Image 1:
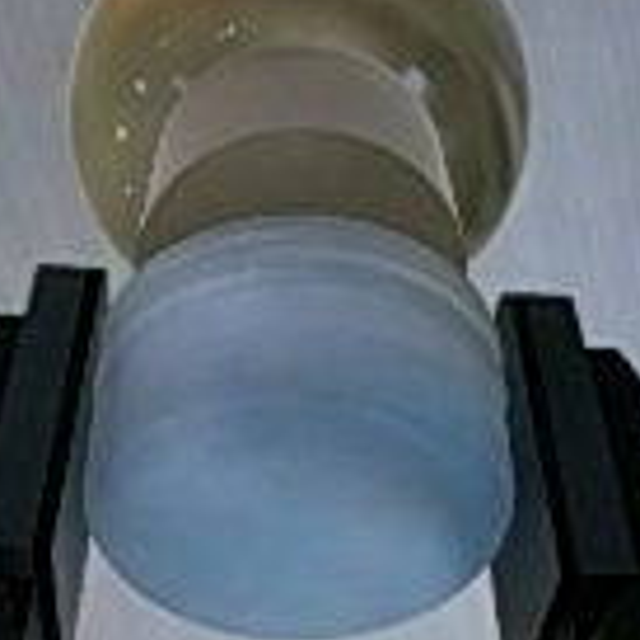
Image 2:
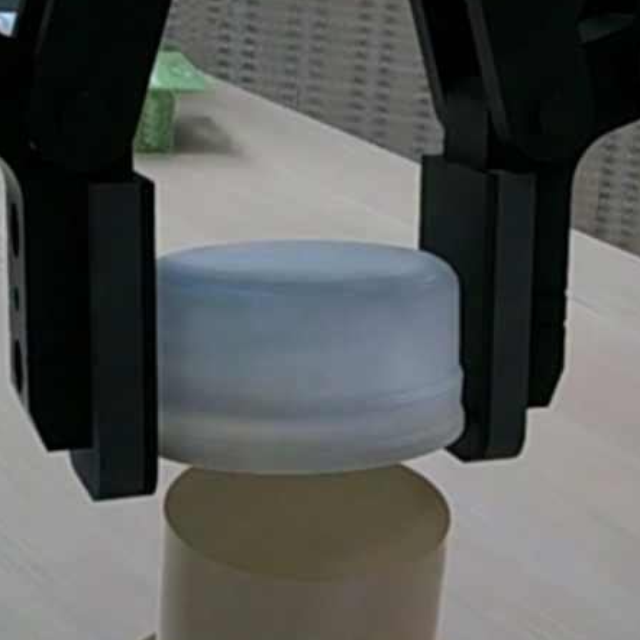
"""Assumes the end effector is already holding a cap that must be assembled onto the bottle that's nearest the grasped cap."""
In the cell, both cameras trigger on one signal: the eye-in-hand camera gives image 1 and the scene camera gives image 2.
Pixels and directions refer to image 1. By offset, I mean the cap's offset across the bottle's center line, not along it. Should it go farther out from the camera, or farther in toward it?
Farther in toward the camera, 5.6 mm.
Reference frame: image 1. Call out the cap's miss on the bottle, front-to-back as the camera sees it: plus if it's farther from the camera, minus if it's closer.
+5.6 mm
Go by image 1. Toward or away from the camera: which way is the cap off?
Away from the camera
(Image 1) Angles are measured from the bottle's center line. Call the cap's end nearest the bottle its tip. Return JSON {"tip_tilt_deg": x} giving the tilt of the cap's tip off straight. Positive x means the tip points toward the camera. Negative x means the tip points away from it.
{"tip_tilt_deg": 11.9}
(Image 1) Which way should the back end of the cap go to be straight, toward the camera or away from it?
Toward the camera, by 11.9°.
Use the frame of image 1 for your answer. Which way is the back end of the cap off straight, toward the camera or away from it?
Away from the camera, by 11.9°.
